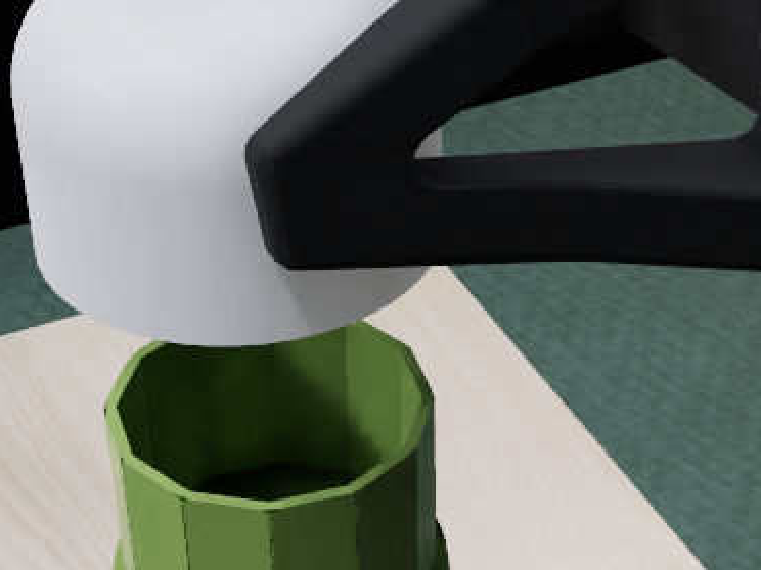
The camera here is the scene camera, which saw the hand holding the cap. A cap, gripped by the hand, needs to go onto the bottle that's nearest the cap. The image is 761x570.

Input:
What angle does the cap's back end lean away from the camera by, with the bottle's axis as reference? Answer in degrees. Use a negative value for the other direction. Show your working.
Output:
If it were straight, the cap would be seen about 55° from end-on
It's seen about 58° from end-on
Its back end leans 58 - 55 = 3° farther from the camera, so its lower end points closer to the camera
Answer: 3
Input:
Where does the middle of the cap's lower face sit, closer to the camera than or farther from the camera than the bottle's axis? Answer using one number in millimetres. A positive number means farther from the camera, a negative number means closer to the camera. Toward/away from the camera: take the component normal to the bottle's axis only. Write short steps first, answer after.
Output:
Lower end at (240, 231), bottle at (270, 400)
Gap along the axis ≈ 24.2 mm
Pushed straight on, it lands at (252, 406)
Its miss has a component of 5.4 px closer to the camera
Scale that way ≈ 5.49 px/mm
Offset = 5.4 / 5.49 = 1.0 mm
Answer: -1.0
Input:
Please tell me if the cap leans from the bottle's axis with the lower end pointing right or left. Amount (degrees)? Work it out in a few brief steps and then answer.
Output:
Lower end at (240, 231)
20 mm back along its center line: (226, 63)
If it were straight, that would be at (229, 69)
The difference has a component of 2.6 px left
At about 9.94 px/mm, that's 2.6 / 9.94 = 0.3 mm
Its back end leans asin(0.3 / 20) = 1° that way, so its lower end points right
Answer: Right, 1°
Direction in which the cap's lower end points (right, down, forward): [-0.02, 0.78, 0.62]
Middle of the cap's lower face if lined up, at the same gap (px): (259, 225)
